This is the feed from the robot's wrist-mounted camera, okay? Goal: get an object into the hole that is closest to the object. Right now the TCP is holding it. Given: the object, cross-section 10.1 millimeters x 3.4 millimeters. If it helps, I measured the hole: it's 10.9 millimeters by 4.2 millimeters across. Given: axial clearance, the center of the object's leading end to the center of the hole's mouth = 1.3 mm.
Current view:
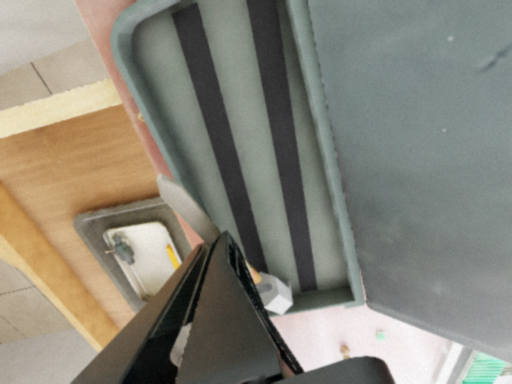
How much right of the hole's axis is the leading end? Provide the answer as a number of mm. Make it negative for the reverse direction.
-5.0

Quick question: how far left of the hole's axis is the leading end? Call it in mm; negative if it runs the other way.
+5.0

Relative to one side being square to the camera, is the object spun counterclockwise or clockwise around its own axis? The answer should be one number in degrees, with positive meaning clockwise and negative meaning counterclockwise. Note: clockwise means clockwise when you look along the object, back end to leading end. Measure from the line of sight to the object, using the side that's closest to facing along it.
+27

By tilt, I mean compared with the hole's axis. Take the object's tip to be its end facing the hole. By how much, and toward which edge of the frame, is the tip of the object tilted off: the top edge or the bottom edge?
12° toward the bottom edge

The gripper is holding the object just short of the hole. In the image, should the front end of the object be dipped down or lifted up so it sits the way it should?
up

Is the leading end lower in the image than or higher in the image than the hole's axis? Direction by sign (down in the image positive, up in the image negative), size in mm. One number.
-3.8

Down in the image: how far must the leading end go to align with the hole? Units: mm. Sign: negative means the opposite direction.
+3.8

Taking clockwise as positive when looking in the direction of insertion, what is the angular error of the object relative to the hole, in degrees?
-7°

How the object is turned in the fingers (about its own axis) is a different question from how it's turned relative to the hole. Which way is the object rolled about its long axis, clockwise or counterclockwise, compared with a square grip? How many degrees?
1° counterclockwise

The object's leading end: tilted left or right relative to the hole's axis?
right

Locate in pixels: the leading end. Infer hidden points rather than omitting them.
[253, 282]

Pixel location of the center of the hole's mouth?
[262, 288]

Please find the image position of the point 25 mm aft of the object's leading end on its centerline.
[235, 261]

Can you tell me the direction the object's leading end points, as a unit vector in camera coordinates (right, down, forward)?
[0.37, 0.65, 0.66]

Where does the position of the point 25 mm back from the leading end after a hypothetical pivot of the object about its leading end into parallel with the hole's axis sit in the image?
[237, 271]
